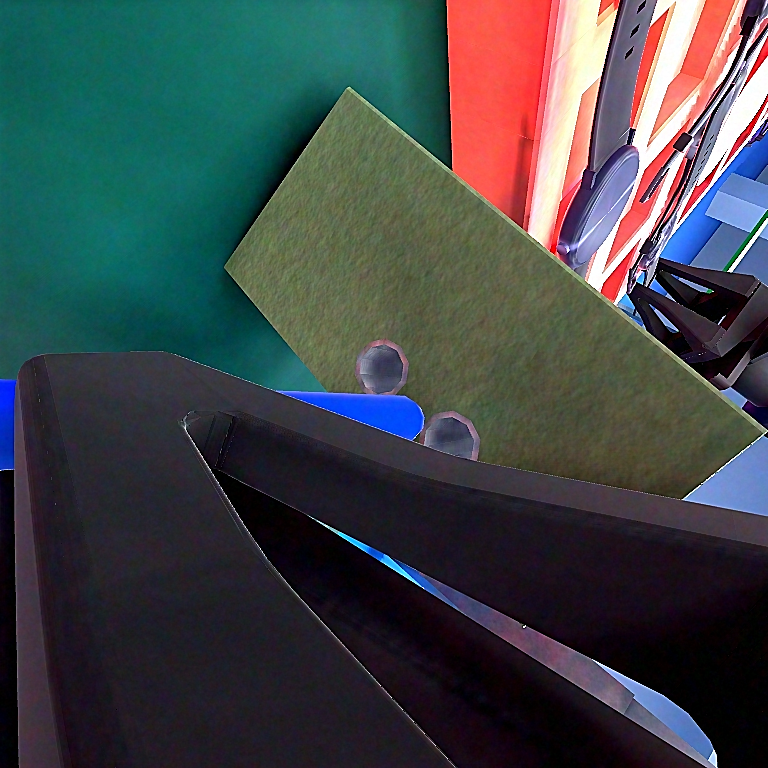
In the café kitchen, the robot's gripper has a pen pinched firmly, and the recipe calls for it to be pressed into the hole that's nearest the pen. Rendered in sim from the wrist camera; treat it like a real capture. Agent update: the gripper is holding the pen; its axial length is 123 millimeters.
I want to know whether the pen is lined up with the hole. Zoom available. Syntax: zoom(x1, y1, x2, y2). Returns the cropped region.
zoom(350, 340, 510, 500)
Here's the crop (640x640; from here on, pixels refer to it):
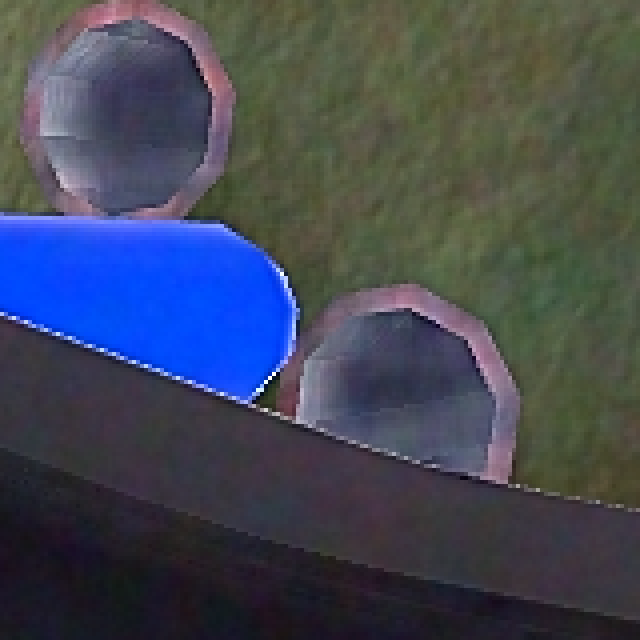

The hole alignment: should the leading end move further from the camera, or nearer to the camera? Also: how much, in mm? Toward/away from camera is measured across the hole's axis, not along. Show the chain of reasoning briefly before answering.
Leading end at (245, 319), hole at (393, 414)
Gap along the axis ≈ 9.0 mm
Pushed straight in, it lands at (327, 314)
Its miss has a component of 51.6 px further from the camera
Scale that way ≈ 20.94 px/mm
Offset = 51.6 / 20.94 = 2.5 mm
Answer: 2.5 mm nearer

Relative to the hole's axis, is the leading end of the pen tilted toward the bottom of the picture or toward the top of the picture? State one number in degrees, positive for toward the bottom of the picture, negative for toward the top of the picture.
3

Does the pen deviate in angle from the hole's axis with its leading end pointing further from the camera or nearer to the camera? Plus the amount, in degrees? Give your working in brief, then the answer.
Leading end at (245, 319)
10 mm back along its center line: (76, 322)
If it were straight, that would be at (132, 327)
The difference has a component of 59.9 px further from the camera
At about 23.68 px/mm, that's 59.9 / 23.68 = 2.5 mm
Its rear end leans asin(2.5 / 10) = 14° that way, so its leading end points nearer to the camera
Answer: 14° nearer

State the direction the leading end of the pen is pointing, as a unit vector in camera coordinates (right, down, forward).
[0.67, 0.04, 0.74]
